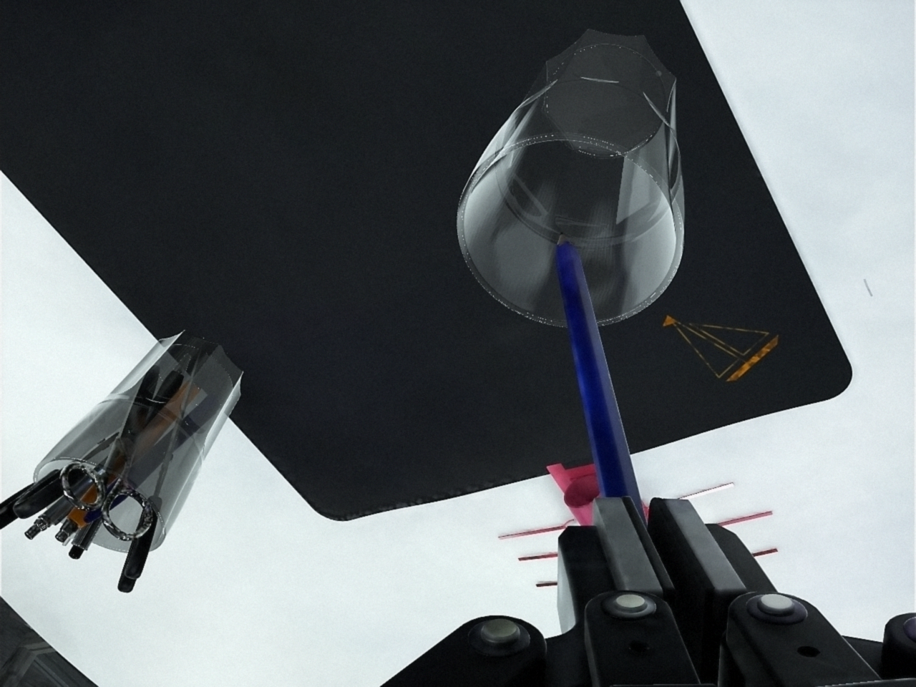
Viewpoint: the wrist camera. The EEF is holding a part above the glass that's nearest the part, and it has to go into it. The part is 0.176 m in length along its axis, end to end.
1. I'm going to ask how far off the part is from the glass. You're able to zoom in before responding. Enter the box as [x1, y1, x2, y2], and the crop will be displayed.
[380, 0, 760, 380]
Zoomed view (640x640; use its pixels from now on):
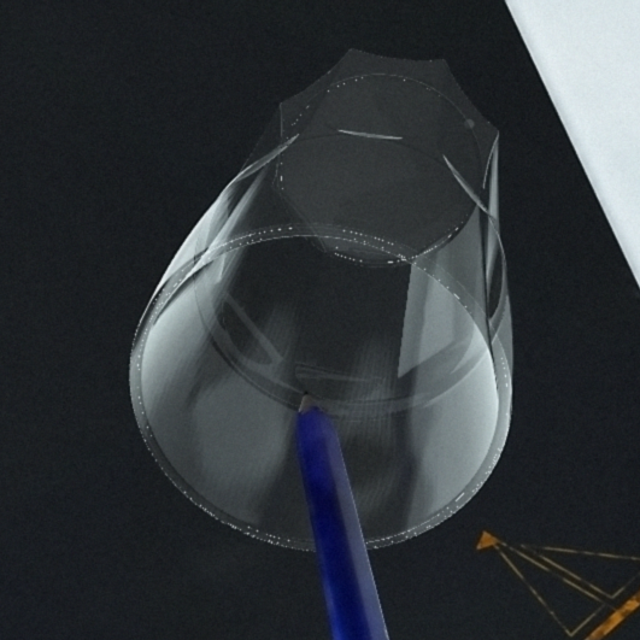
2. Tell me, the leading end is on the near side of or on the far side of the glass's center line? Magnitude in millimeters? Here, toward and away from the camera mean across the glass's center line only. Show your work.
Leading end at (305, 392), glass at (314, 402)
Gap along the axis ≈ 4.2 mm
Pushed straight in, it lands at (308, 381)
Its miss has a component of 19.1 px to the near side
Scale that way ≈ 4.19 px/mm
Offset = 19.1 / 4.19 = 4.6 mm
Answer: Near side, 4.6 mm
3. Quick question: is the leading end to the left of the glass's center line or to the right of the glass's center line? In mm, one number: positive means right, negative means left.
-2.2
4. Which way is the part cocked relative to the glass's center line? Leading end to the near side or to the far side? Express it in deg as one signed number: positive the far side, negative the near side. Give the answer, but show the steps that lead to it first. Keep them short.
Leading end at (305, 392)
50 mm back along its center line: (330, 505)
If it were straight, that would be at (261, 543)
The difference has a component of 47.6 px to the near side
At about 4.57 px/mm, that's 47.6 / 4.57 = 10.4 mm
Its tail end leans asin(10.4 / 50) = 12° that way, so its leading end points to the far side
Answer: 12
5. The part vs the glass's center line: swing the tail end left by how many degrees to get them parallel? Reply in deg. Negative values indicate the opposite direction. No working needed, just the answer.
11
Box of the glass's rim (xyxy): [139, 238, 498, 545]
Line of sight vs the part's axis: 23°
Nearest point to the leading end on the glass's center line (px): (311, 413)
